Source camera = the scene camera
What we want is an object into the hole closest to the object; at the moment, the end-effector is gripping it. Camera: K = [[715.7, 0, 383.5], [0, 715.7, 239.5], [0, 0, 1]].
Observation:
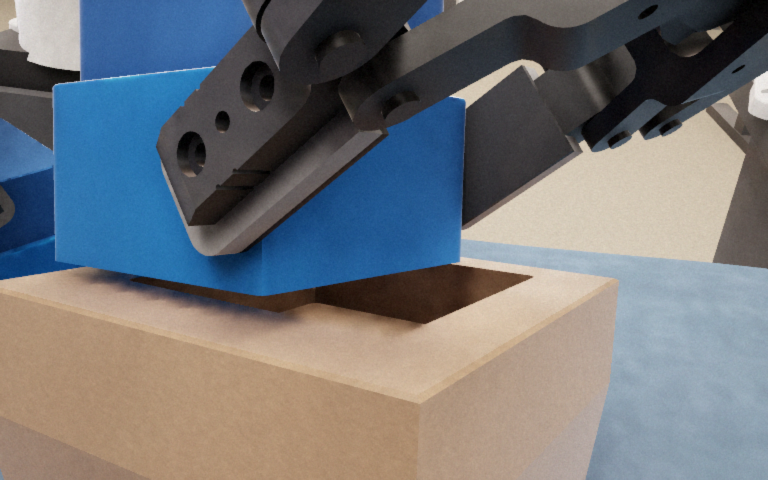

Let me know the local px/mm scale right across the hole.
4.5
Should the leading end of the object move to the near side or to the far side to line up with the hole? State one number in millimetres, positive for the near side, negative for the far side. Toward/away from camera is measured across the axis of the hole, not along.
-0.2
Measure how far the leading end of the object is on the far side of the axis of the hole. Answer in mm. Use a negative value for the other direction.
-0.2
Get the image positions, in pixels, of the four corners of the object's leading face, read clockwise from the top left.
(51, 260), (268, 241), (463, 261), (261, 296)
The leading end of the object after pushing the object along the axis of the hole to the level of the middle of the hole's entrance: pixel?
(265, 276)
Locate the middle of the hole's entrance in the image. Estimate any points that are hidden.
(344, 277)
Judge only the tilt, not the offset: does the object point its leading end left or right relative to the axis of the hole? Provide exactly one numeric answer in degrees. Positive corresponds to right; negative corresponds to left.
1
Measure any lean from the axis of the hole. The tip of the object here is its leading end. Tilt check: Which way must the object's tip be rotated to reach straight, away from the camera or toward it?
The tip must be rotated 3° away from the camera.
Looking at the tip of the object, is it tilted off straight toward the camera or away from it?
Toward
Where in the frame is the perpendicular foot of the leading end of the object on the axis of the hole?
(344, 262)
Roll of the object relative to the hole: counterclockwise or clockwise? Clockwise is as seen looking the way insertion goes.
Clockwise
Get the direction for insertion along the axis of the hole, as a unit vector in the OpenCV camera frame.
[-0.04, 0.99, 0.15]
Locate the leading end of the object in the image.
(266, 261)
